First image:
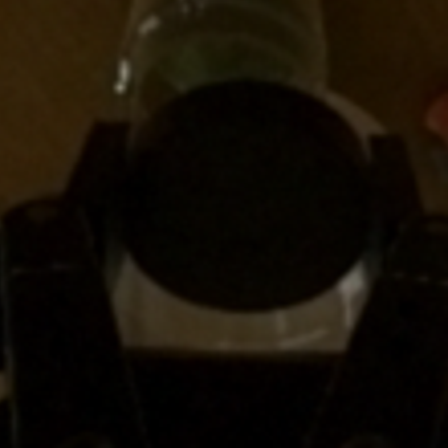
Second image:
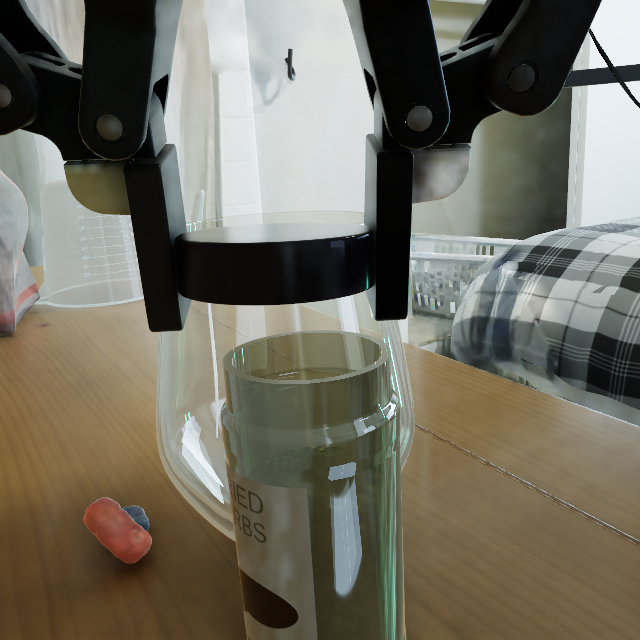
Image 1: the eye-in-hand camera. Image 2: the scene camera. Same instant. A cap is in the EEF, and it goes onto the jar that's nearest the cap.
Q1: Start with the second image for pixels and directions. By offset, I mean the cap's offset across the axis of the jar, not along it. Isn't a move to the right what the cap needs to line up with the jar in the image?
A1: Yes

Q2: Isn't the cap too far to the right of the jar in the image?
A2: No

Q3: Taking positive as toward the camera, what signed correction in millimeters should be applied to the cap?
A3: +2.2 mm
